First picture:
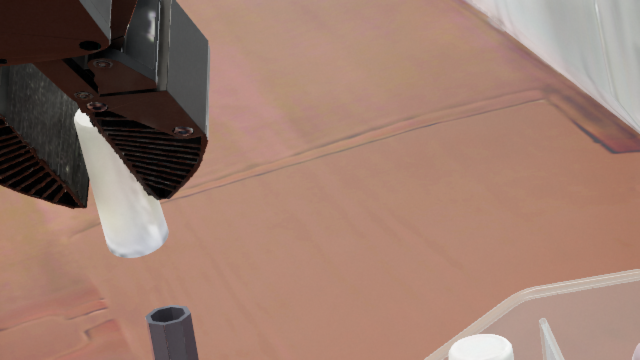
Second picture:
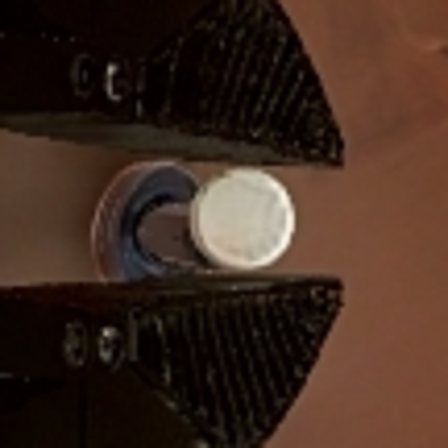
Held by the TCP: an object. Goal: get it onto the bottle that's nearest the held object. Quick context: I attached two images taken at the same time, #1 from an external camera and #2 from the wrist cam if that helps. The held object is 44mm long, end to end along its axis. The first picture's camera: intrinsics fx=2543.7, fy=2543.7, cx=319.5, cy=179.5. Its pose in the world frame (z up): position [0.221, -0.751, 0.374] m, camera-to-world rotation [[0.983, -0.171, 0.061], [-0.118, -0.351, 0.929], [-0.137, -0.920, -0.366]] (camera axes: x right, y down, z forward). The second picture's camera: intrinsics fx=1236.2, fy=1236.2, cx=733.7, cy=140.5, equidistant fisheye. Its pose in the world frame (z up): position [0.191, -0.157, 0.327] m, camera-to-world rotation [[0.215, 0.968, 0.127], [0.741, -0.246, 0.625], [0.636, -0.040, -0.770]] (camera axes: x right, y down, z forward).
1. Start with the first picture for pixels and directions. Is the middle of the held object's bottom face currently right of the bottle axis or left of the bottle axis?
left
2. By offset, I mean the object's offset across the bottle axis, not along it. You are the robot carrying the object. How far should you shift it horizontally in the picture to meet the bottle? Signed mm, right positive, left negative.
+4.5 mm
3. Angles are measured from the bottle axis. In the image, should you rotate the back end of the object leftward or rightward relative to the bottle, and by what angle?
Rightward, 5°
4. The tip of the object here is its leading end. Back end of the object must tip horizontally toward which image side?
Right
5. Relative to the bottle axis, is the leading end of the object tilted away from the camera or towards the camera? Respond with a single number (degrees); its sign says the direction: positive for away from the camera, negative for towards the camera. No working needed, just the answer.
14
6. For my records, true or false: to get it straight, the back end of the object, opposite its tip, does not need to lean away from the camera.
False
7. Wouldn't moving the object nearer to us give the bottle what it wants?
No
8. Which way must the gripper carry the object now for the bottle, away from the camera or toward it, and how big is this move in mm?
Away from the camera, 1.1 mm.
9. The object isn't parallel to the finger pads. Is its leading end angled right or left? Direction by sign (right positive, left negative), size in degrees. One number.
0
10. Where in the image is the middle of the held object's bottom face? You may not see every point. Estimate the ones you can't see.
[137, 237]
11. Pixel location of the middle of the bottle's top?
[167, 314]
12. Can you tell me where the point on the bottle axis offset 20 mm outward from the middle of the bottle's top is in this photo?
[156, 249]
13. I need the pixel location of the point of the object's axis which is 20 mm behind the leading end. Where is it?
[121, 181]
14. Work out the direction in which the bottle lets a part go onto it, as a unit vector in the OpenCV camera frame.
[0.14, 0.92, 0.37]
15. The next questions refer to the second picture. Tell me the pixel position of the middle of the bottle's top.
[212, 237]
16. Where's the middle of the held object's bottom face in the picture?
[236, 220]
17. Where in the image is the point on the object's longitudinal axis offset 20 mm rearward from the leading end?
[239, 219]
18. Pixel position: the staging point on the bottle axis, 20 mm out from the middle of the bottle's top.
[240, 241]
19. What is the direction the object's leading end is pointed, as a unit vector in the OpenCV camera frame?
[-0.42, 0.06, 0.91]
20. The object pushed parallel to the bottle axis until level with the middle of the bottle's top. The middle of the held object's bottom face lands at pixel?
[201, 217]
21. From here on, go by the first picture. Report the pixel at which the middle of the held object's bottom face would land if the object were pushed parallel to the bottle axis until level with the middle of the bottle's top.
[152, 319]
